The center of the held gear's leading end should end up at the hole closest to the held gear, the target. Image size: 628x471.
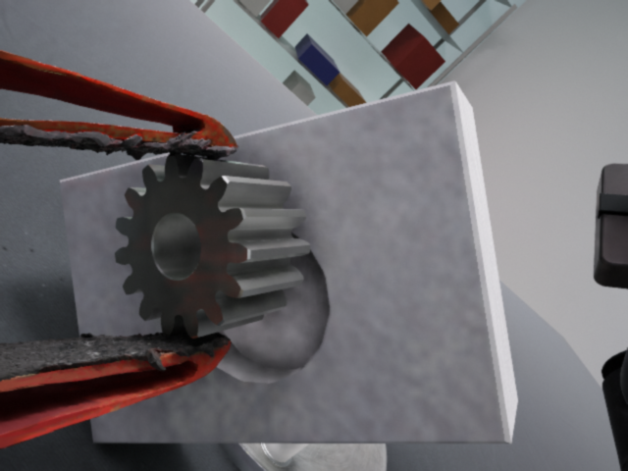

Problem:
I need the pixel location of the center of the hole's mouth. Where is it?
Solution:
[252, 301]

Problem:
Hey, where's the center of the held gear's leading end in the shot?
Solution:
[243, 242]

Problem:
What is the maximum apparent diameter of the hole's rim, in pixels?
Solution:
165

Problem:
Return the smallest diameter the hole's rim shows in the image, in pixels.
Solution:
143

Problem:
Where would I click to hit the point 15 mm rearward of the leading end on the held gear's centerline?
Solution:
[205, 244]

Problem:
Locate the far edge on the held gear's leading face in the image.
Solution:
[186, 254]

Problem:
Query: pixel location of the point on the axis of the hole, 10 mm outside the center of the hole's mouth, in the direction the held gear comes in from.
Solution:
[233, 306]

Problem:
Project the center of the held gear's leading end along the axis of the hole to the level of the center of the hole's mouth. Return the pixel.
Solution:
[251, 241]

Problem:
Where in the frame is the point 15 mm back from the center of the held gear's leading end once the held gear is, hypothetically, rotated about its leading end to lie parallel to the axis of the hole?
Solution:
[212, 244]

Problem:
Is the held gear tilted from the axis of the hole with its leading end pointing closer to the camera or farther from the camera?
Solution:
closer

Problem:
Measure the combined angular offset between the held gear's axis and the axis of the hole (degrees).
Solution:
8
